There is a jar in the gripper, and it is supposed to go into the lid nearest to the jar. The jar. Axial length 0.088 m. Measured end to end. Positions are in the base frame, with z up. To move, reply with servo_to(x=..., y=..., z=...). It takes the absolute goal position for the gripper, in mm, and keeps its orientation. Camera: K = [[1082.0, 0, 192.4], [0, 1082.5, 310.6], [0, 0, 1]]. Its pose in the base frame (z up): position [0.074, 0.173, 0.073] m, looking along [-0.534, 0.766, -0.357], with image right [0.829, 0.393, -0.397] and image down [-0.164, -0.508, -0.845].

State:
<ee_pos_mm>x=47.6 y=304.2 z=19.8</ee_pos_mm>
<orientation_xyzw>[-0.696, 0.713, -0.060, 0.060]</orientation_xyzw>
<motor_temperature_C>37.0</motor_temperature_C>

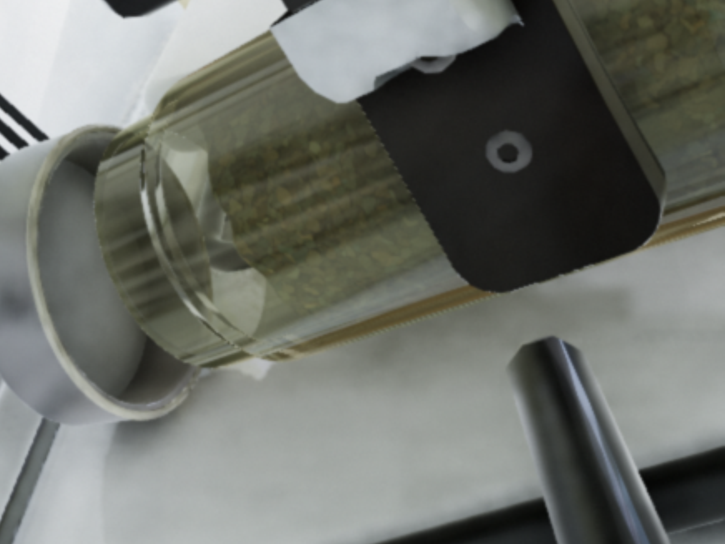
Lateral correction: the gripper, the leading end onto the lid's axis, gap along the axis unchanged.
servo_to(x=47.6, y=296.4, z=20.6)
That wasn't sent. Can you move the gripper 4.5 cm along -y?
servo_to(x=47.6, y=259.2, z=19.8)
